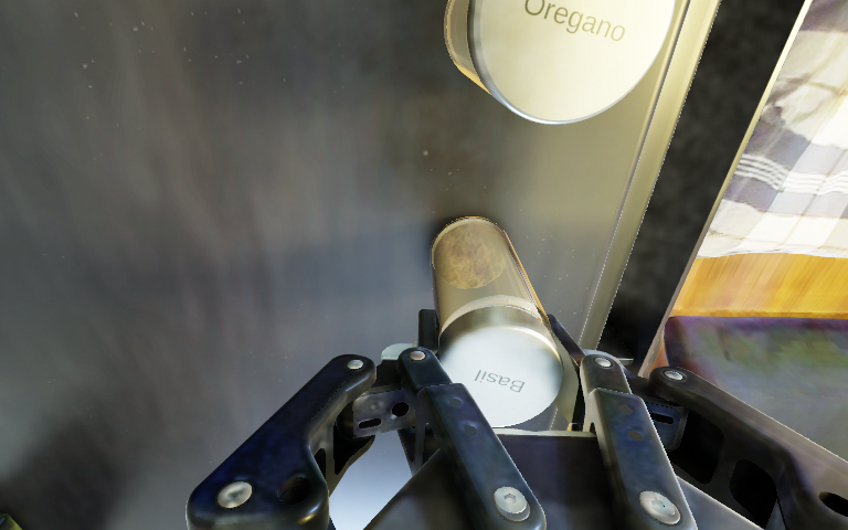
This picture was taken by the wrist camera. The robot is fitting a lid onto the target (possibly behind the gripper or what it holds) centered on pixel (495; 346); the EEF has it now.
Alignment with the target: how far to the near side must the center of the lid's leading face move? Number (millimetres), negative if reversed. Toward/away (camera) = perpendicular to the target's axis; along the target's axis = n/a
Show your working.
Leading end at [493, 355], target at [495, 346]
Gap along the axis ≈ 4.3 mm
Pushed straight on, it lands at [491, 347]
Its miss has a component of 0.6 px to the far side
Scale that way ≈ 1.96 px/mm
Offset = 0.6 / 1.96 = 0.3 mm
So: +0.3
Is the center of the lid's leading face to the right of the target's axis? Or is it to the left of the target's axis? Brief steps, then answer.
Leading end at [493, 355], target at [495, 346]
Gap along the axis ≈ 4.3 mm
Pushed straight on, it lands at [491, 347]
Its miss has a component of 4.7 px left
Scale that way ≈ 2.64 px/mm
Offset = 4.7 / 2.64 = 1.8 mm
So: Left
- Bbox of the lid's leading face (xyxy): [434, 304, 553, 401]
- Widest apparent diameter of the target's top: 113 px
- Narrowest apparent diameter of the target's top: 83 px
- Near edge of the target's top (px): [483, 302]
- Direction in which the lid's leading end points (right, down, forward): [0.00, -0.42, 0.91]
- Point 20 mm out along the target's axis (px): [506, 386]
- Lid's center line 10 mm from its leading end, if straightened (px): [498, 375]
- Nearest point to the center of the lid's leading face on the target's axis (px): [497, 354]
